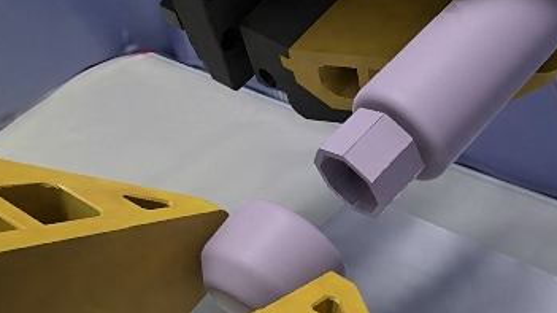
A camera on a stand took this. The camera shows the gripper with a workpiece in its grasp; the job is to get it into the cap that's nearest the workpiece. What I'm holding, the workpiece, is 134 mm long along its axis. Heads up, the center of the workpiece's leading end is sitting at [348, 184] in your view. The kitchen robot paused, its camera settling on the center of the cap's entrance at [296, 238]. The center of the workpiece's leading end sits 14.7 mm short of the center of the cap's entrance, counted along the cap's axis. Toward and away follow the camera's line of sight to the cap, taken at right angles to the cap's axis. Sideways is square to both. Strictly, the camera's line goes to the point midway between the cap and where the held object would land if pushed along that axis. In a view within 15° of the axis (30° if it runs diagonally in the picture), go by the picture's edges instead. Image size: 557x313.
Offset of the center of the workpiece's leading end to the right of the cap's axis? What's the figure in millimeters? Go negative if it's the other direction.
1.4
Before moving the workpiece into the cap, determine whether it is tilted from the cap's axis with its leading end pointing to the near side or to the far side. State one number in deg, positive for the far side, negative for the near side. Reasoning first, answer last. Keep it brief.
Leading end at [348, 184]
50 mm back along its center line: [507, 20]
If it were straight, that would be at [481, 11]
The difference has a component of 11.4 px to the near side
At about 3.63 px/mm, that's 11.4 / 3.63 = 3.1 mm
Its back end leans asin(3.1 / 50) = 4° that way, so its leading end points to the far side
Answer: 4
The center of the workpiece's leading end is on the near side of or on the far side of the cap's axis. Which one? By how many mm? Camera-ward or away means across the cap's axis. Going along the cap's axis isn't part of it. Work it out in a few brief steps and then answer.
Leading end at [348, 184], cap at [296, 238]
Gap along the axis ≈ 14.7 mm
Pushed straight in, it lands at [300, 246]
Its miss has a component of 4.1 px to the far side
Scale that way ≈ 1.94 px/mm
Offset = 4.1 / 1.94 = 2.1 mm
Answer: 2.1 mm to the far side
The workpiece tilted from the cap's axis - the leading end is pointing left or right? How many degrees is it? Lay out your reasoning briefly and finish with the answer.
Leading end at [348, 184]
50 mm back along its center line: [507, 20]
If it were straight, that would be at [481, 11]
The difference has a component of 26.5 px right
At about 4.9 px/mm, that's 26.5 / 4.9 = 5.4 mm
Its back end leans asin(5.4 / 50) = 6° that way, so its leading end points left
Answer: 6° left
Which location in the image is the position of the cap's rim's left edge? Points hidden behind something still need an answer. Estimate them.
[252, 204]
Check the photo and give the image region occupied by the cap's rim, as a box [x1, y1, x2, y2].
[251, 200, 342, 273]
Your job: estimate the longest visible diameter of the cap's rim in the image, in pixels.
110
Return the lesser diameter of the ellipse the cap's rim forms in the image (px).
36
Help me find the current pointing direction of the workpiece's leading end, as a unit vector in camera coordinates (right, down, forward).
[-0.64, 0.70, -0.32]
